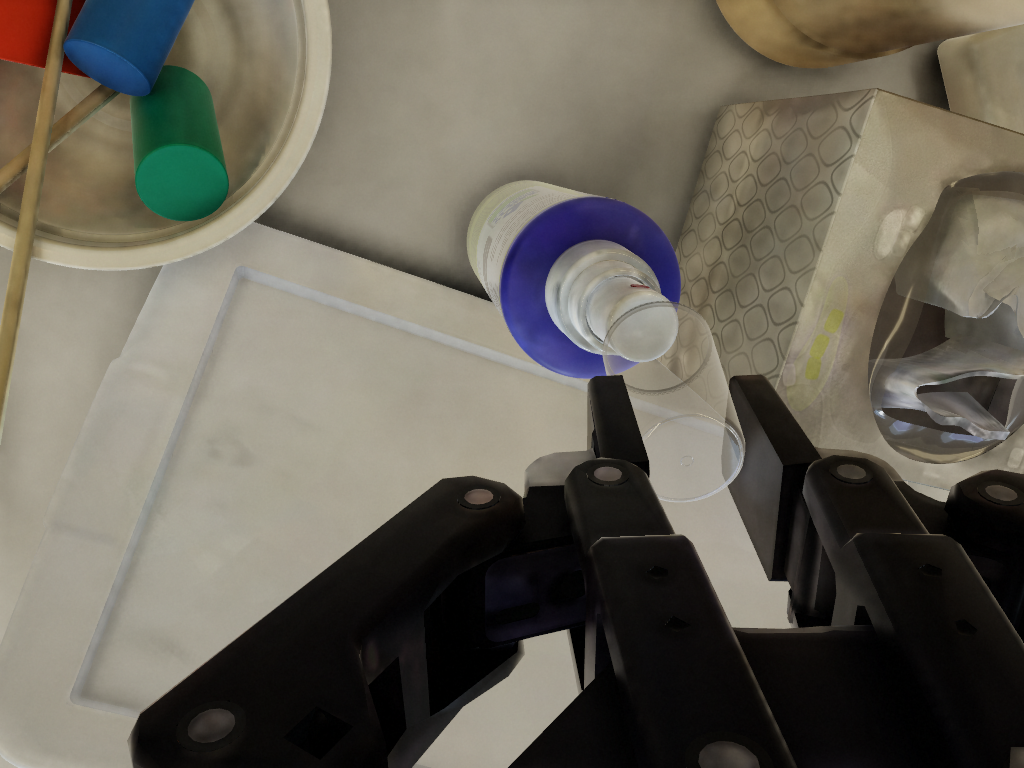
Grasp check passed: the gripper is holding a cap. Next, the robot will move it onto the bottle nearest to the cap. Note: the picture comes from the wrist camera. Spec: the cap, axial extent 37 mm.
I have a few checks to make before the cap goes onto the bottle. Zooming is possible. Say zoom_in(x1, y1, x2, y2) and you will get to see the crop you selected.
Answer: zoom_in(510, 260, 780, 530)
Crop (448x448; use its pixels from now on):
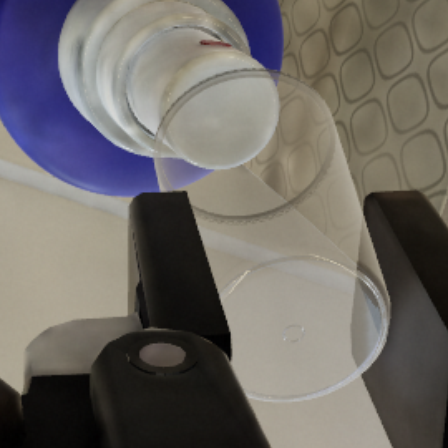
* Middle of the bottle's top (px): (222, 111)
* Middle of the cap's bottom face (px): (244, 147)
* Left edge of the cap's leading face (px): (153, 144)
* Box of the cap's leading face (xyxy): [153, 67, 335, 221]
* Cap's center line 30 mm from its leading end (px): (283, 293)
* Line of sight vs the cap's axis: 34 degrees
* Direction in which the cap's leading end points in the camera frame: [-0.01, -0.57, 0.82]
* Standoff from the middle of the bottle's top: 0.0082 m
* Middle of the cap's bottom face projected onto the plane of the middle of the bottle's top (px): (227, 134)
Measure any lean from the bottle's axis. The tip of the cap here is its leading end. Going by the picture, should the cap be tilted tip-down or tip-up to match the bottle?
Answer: tip-down
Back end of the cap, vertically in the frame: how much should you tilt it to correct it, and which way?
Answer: 20°, up
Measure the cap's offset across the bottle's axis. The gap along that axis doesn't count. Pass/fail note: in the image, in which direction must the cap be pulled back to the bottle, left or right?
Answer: Left
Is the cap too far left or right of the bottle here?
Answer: right
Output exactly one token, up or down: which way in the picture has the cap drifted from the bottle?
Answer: down
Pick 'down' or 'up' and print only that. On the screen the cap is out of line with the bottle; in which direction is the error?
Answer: down
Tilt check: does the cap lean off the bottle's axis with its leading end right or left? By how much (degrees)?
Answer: Right, 6 degrees
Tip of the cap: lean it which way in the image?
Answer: Left
